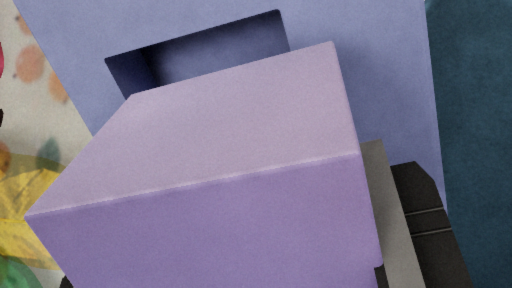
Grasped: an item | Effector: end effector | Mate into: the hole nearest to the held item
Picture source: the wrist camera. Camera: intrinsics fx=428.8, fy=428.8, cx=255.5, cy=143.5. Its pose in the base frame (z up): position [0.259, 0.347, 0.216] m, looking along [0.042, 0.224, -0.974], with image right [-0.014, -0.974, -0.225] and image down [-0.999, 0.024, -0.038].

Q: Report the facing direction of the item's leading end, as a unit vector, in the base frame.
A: [0.53, 0.10, -0.84]
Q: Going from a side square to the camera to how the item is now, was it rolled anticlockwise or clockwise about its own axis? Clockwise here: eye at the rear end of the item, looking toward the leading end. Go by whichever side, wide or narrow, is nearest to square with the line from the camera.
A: anticlockwise
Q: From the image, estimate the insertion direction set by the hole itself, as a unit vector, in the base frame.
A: [0.57, 0.07, -0.82]
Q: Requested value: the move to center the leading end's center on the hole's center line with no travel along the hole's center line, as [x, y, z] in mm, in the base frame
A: [2.3, 13.4, 2.8]
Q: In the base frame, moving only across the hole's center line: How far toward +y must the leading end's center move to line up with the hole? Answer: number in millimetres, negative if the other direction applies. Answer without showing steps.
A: 13.4
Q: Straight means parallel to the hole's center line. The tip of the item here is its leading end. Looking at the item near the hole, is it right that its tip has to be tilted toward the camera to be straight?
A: Yes
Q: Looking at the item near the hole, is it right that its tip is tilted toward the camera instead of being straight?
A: No
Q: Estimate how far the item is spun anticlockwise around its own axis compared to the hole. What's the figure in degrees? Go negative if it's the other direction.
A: 0
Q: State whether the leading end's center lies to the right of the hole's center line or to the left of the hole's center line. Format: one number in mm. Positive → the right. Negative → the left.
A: 13.8
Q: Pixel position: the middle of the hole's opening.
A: [218, 115]
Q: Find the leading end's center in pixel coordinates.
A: [256, 156]
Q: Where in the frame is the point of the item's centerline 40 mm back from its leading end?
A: [239, 265]
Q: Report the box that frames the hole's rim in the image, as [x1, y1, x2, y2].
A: [103, 7, 323, 194]
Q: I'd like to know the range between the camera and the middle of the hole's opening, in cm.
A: 13.3 cm
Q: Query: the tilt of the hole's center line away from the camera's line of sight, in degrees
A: 31 degrees
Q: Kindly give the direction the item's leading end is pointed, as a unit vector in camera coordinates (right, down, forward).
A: [0.08, -0.49, 0.87]
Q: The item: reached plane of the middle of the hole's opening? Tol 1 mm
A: no
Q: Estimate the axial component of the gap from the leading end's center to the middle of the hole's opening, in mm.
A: 18.4 mm
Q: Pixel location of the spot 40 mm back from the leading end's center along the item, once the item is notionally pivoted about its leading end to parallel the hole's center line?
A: [234, 273]
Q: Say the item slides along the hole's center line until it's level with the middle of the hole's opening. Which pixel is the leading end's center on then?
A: [263, 122]
